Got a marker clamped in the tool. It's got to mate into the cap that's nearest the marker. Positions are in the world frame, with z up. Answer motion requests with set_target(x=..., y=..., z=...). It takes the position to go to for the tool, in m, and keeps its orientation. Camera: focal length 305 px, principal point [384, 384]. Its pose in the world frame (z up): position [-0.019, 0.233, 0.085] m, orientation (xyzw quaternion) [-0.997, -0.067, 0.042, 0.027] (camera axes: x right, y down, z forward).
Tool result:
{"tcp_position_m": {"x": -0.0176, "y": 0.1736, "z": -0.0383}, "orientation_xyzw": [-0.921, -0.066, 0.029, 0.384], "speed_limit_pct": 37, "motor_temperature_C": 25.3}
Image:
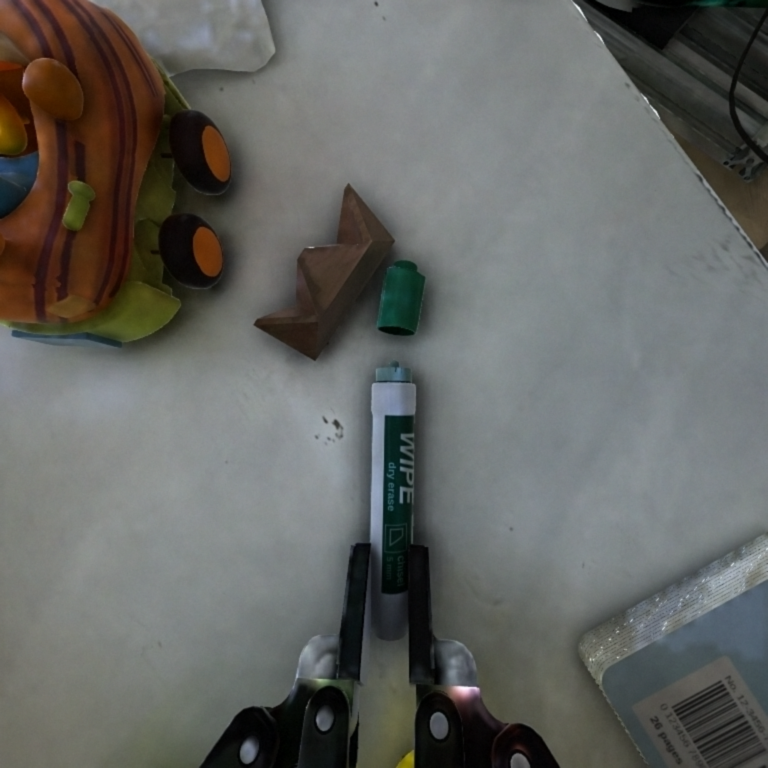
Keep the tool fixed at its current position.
set_target(x=-0.0176, y=0.1736, z=-0.0383)
